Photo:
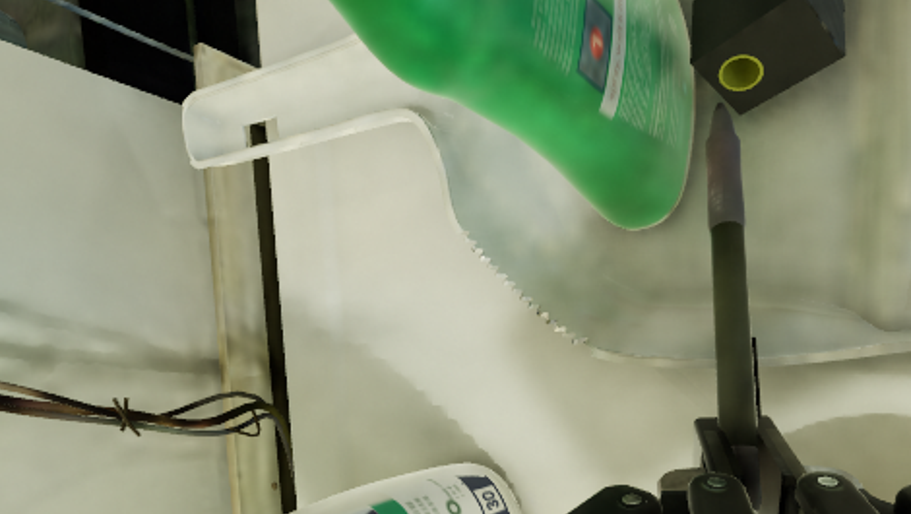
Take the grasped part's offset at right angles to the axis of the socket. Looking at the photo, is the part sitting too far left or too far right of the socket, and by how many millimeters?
Too far left, 6.4 mm
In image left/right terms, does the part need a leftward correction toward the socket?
No
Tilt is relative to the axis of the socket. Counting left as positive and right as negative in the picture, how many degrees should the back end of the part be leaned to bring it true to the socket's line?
4°
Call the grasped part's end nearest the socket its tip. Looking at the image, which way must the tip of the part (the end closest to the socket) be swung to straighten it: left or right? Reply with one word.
right
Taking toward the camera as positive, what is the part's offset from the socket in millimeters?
1.9 mm
